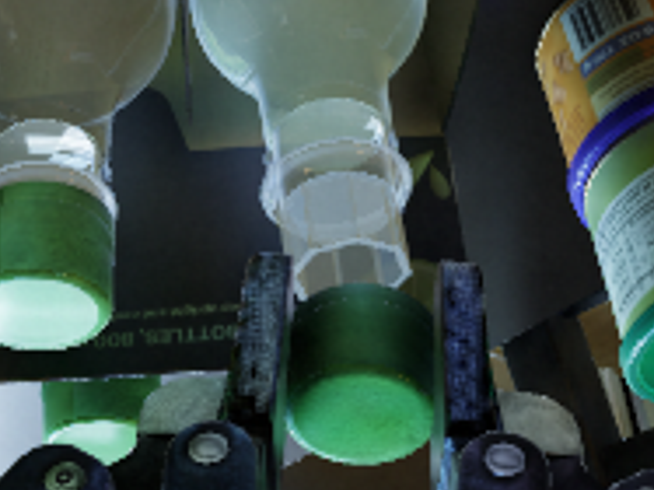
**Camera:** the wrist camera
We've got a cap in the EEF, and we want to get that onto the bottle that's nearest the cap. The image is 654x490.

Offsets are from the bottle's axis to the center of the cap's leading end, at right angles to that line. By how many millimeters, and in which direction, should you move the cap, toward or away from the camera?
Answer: 8 mm toward the camera
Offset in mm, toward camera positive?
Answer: -8 mm
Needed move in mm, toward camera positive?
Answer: 8 mm
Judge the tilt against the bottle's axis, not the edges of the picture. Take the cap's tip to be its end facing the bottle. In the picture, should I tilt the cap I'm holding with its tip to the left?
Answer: Yes
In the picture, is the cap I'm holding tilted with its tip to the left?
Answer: No
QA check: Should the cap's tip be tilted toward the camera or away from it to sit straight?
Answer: The tip should be tilted 15.1° toward the camera.
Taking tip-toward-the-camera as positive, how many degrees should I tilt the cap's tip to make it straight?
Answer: 15.1 degrees
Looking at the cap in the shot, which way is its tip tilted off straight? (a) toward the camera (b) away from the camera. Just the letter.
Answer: b
